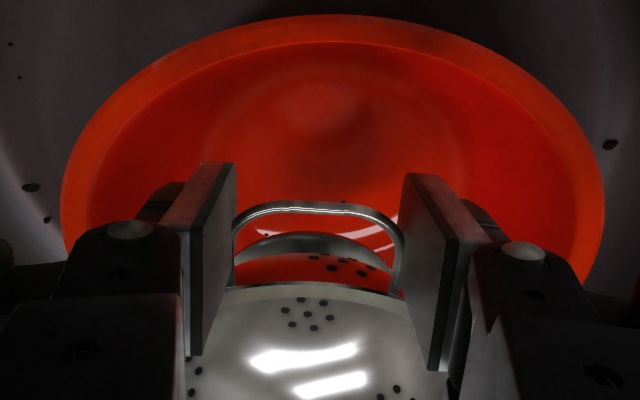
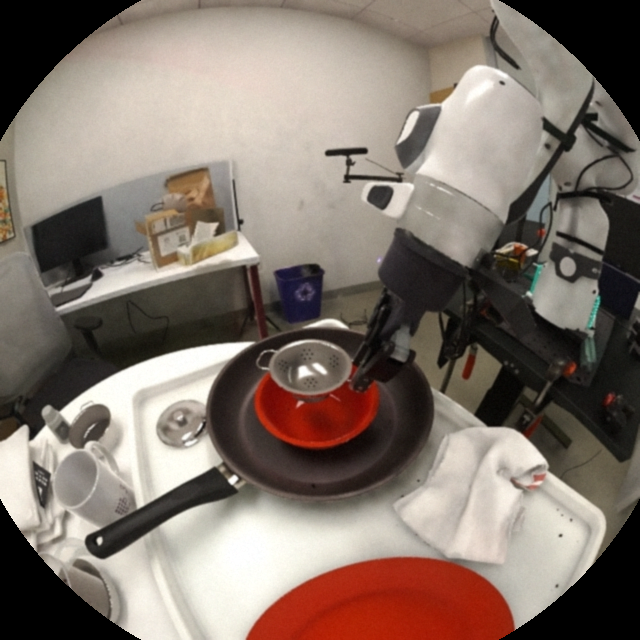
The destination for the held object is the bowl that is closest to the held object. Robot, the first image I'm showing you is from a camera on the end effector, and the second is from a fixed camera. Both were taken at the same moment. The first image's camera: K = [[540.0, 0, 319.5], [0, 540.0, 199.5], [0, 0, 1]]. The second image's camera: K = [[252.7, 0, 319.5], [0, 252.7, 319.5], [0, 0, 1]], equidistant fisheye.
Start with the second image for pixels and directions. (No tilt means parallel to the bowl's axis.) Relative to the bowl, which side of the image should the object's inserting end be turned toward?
Right
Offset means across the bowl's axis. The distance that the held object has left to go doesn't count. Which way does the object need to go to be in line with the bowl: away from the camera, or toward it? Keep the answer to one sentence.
It needs to go toward the camera.
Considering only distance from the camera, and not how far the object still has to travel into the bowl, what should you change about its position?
Move it closer to the camera
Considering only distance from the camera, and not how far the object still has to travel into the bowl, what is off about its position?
It is too far from the camera
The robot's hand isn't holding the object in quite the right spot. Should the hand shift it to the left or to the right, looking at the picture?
It should shift it to the right.
